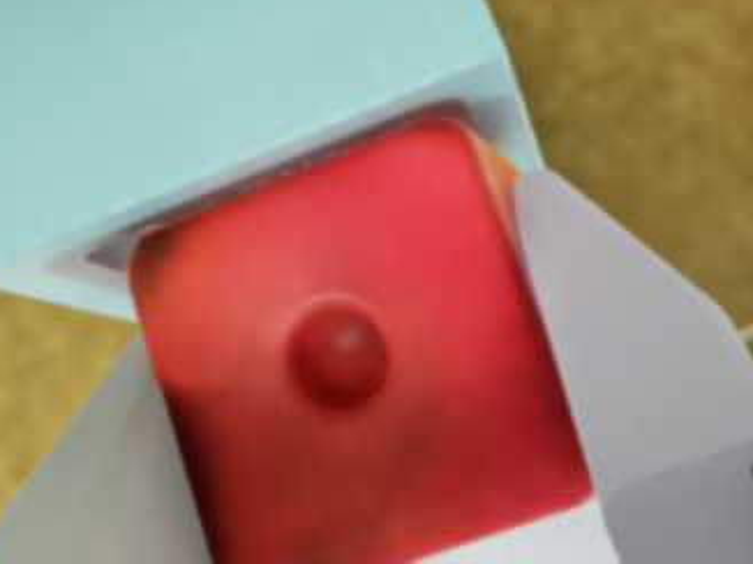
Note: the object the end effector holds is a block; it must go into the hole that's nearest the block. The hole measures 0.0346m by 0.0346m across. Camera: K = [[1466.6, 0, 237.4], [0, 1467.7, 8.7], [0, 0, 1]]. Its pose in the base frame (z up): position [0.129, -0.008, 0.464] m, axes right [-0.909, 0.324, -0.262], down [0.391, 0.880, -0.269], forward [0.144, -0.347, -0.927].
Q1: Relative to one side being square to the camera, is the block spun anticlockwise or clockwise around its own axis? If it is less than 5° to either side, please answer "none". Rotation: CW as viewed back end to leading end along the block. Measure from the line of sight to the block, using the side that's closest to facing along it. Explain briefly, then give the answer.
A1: Across its leading end, its midline runs from (179, 255) to (484, 131)
Square to the camera, that would run from (168, 250) to (488, 139)
So it's rolled about 14° anticlockwise
Answer: Anticlockwise
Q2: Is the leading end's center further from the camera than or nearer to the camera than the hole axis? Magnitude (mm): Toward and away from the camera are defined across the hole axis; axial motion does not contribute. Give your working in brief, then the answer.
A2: Leading end at (328, 195), hole at (290, 214)
Gap along the axis ≈ 0.5 mm
Pushed straight in, it lands at (326, 190)
Its miss has a component of 10.0 px nearer to the camera
Scale that way ≈ 2.18 px/mm
Offset = 10.0 / 2.18 = 4.6 mm
Answer: Nearer, 4.6 mm
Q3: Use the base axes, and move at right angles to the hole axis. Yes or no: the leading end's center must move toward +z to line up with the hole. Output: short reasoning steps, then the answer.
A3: Move to the right ≈ -4.2 mm, along [-0.99, 0.00, -0.15]
Move further from the camera ≈ 4.6 mm, along [0.15, 0.00, -0.99]
z: -4.2 × -0.15 + 4.6 × -0.99 = -3.9 mm
Answer: No
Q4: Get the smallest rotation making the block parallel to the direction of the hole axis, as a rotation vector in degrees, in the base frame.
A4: [0, 0, 1]
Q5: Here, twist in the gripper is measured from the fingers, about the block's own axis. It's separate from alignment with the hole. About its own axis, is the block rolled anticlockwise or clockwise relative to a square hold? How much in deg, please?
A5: Anticlockwise, 5°
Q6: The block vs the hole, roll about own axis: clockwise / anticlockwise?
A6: Anticlockwise
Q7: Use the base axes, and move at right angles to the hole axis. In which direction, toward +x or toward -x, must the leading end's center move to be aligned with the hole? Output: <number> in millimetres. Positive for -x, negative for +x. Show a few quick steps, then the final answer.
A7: Move to the right ≈ -4.2 mm, along [-0.99, 0.00, -0.15]
Move further from the camera ≈ 4.6 mm, along [0.15, 0.00, -0.99]
x: -4.2 × -0.99 + 4.6 × 0.15 = 4.8 mm
Answer: -4.8
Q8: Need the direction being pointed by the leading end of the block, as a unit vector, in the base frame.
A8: [-0.02, -1.00, 0.00]
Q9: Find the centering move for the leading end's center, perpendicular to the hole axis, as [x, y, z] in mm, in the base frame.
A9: [4.9, 0.0, -3.9]
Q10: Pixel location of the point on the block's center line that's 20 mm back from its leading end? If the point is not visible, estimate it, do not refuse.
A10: (397, 395)
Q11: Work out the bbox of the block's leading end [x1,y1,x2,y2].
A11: [109, 99, 515, 268]
